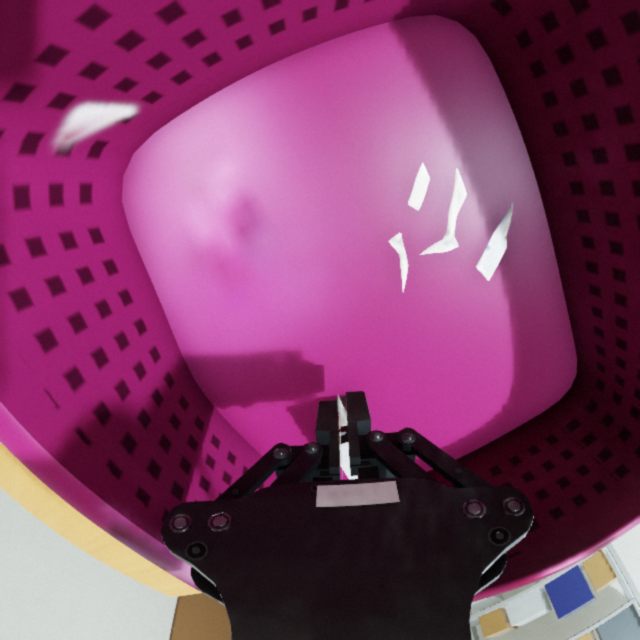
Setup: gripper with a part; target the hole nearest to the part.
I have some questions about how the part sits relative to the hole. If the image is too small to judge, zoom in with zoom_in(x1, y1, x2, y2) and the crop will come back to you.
zoom_in(300, 370, 400, 470)
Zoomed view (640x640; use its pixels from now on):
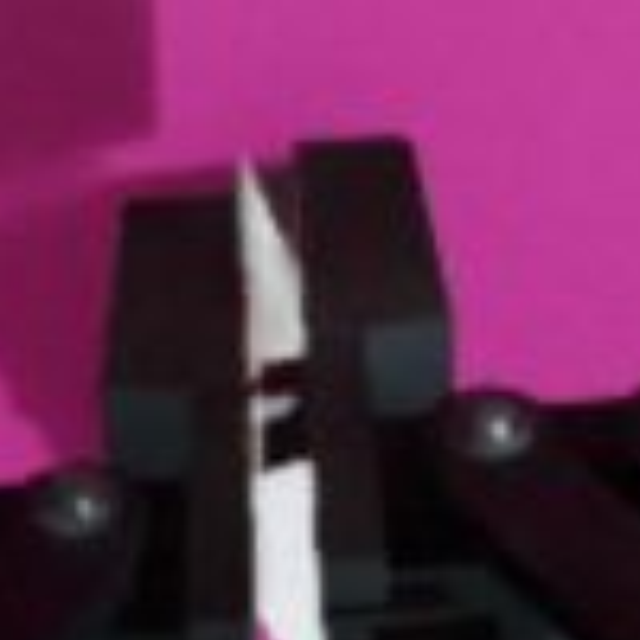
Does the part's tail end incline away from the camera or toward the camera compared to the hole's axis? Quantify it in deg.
away, 1°
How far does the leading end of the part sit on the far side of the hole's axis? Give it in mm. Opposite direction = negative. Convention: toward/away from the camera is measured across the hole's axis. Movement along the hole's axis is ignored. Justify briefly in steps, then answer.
Leading end at (279, 359), hole at (261, 410)
Gap along the axis ≈ 5.1 mm
Pushed straight in, it lands at (308, 411)
Its miss has a component of 22.7 px toward the camera
Scale that way ≈ 10.13 px/mm
Offset = 22.7 / 10.13 = 2.2 mm
=> -2.2
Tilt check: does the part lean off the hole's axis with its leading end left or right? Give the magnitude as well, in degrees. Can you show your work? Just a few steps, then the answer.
Leading end at (279, 359)
10 mm back along its center line: (257, 232)
If it were straight, that would be at (219, 251)
The difference has a component of 42.9 px right
At about 16.46 px/mm, that's 42.9 / 16.46 = 2.6 mm
Its tail end leans asin(2.6 / 10) = 15° that way, so its leading end points left
=> left, 15°
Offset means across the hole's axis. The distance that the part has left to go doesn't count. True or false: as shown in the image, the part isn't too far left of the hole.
True
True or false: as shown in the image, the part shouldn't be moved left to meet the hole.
False
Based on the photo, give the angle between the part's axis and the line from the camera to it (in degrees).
52°
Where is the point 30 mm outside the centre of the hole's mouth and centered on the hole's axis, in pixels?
(70, 74)
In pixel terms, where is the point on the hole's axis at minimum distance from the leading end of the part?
(232, 359)
